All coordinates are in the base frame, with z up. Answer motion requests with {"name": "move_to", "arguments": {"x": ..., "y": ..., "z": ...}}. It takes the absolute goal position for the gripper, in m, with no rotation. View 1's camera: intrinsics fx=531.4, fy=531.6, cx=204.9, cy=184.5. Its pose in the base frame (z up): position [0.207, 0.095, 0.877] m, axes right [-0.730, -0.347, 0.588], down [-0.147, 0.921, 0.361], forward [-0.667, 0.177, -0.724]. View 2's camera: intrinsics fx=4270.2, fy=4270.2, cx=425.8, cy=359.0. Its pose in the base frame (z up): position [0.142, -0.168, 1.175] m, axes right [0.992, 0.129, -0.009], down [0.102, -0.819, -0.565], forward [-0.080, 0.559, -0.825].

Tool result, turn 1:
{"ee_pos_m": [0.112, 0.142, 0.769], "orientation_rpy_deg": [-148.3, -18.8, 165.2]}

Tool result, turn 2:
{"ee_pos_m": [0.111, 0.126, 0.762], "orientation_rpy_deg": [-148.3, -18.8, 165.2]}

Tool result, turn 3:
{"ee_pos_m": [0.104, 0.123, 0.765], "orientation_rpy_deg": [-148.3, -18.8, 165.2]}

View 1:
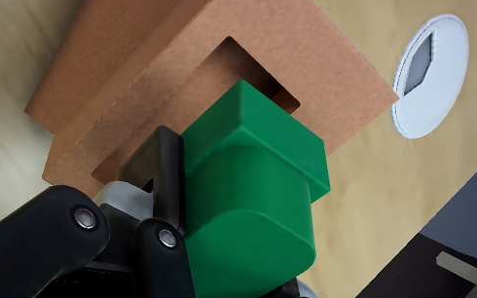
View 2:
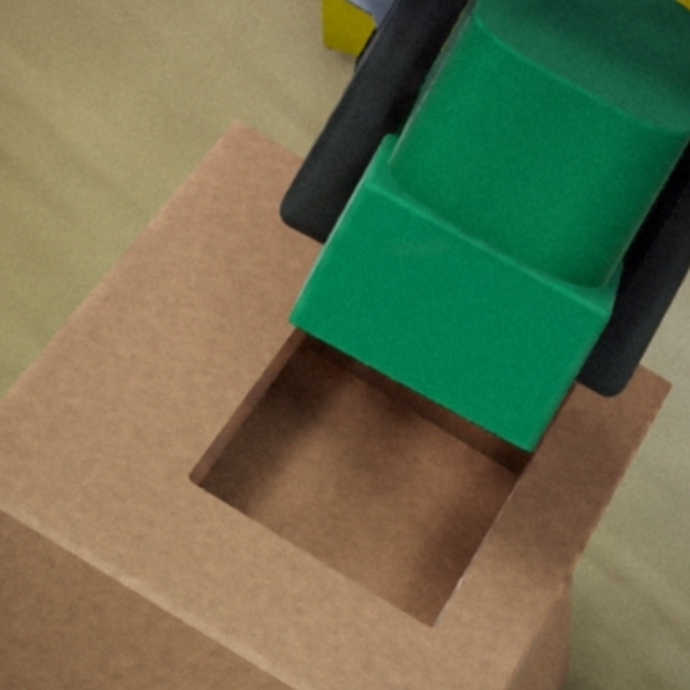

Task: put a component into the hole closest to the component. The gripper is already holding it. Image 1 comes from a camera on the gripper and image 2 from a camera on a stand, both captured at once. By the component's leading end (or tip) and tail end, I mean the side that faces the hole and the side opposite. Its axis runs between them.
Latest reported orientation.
[-148.3, -18.8, 165.2]

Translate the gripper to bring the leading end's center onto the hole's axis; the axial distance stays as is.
{"name": "move_to", "arguments": {"x": 0.107, "y": 0.124, "z": 0.763}}

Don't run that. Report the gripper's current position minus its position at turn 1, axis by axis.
[-0.008, -0.019, -0.004]

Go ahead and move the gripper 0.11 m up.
{"name": "move_to", "arguments": {"x": 0.104, "y": 0.123, "z": 0.875}}
